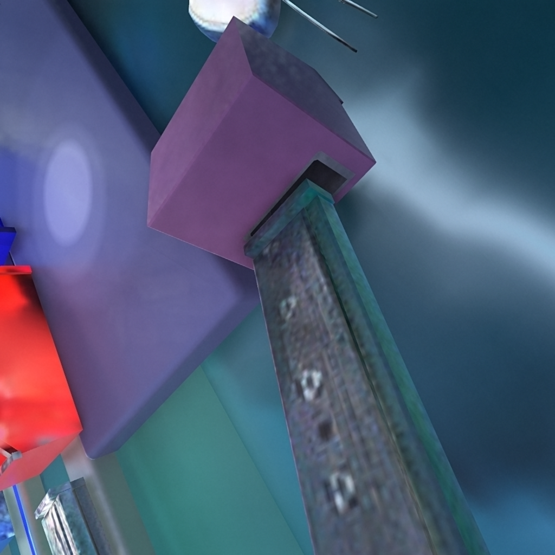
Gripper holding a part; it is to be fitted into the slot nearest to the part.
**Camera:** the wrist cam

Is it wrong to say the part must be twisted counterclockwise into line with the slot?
No
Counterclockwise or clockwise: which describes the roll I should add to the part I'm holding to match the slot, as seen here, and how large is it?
Counterclockwise, 1.7°.
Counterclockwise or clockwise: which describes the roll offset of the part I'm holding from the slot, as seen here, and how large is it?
Clockwise, 1.7°.
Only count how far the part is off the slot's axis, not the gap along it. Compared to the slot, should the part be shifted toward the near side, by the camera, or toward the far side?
Toward the near side, 3.0 mm.
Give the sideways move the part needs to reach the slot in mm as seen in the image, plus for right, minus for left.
+5.9 mm
